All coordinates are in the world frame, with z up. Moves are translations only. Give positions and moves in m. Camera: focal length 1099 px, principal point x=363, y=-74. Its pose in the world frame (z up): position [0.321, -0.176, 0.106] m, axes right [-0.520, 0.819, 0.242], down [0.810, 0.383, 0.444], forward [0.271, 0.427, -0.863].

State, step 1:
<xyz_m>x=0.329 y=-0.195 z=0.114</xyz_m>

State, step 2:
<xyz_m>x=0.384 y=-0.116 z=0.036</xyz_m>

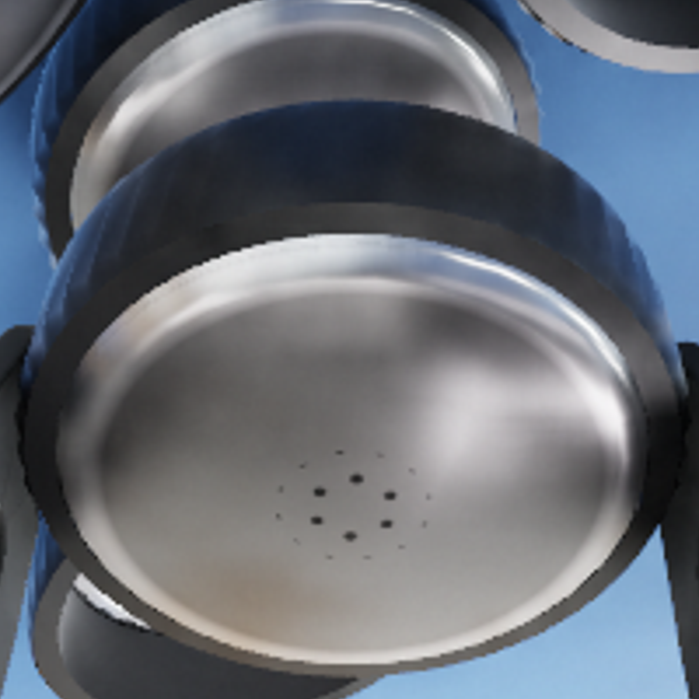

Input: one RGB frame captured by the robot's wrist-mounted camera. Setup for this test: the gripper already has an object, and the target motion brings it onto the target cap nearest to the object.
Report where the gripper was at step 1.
x=0.329 y=-0.195 z=0.114

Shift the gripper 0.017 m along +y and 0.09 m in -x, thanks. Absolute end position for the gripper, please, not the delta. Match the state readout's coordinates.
x=0.294 y=-0.099 z=0.036

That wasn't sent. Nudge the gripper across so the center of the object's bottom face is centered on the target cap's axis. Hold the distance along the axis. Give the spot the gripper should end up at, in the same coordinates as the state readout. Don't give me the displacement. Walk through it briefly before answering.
Now at x=0.384 y=-0.116 z=0.036
Move by x=-0.002 y=-0.002 z=0.000
x: 0.384 - 0.002 = 0.382
y: -0.116 - 0.002 = -0.118
z: 0.036 + 0.000 = 0.036
Answer: x=0.382 y=-0.118 z=0.036
